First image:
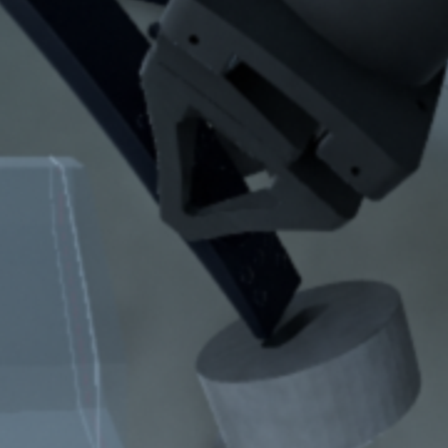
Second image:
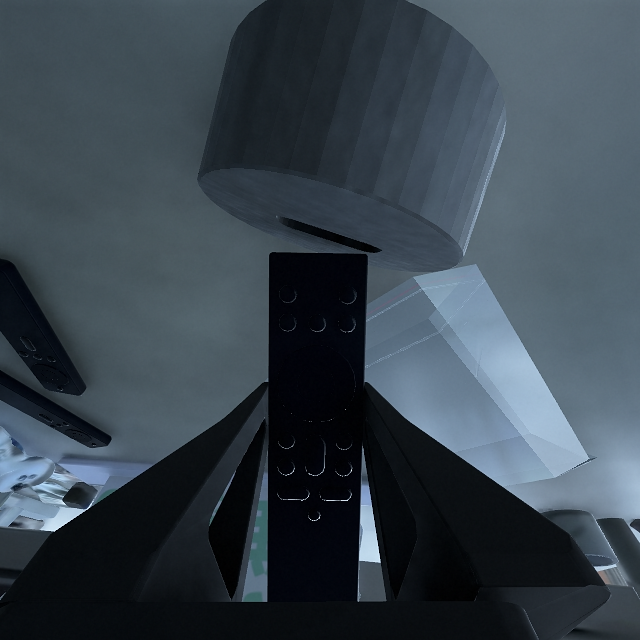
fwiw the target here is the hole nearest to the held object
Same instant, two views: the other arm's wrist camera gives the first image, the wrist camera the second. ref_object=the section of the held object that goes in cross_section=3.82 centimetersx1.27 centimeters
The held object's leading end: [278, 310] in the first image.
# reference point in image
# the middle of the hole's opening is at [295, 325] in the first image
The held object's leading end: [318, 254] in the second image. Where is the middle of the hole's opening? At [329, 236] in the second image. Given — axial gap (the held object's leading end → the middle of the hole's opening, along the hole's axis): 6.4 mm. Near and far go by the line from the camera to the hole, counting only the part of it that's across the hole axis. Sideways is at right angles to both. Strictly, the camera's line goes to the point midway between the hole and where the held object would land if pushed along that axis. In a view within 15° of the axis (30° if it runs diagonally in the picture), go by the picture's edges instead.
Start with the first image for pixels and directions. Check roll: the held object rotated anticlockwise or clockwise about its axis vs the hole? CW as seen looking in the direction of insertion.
anticlockwise
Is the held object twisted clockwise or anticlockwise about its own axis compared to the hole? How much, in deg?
6° anticlockwise
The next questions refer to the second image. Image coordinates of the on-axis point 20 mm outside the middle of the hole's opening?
[313, 288]
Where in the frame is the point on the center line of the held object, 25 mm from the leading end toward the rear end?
[317, 316]
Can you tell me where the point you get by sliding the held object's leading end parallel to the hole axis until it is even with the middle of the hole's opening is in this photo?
[323, 238]
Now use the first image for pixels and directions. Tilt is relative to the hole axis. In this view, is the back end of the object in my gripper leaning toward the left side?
Yes
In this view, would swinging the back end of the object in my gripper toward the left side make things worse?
Yes
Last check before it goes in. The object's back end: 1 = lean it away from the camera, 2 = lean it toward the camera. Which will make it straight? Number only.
1
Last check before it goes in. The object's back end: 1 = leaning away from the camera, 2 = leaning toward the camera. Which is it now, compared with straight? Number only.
2
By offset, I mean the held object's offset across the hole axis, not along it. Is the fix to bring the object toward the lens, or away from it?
Toward the lens, 6 mm.
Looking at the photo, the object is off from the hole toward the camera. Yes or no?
No
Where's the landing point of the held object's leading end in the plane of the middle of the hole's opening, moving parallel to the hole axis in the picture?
[283, 324]
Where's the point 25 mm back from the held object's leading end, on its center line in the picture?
[250, 262]
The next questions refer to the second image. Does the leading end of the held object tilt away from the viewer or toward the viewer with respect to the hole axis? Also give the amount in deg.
1° away
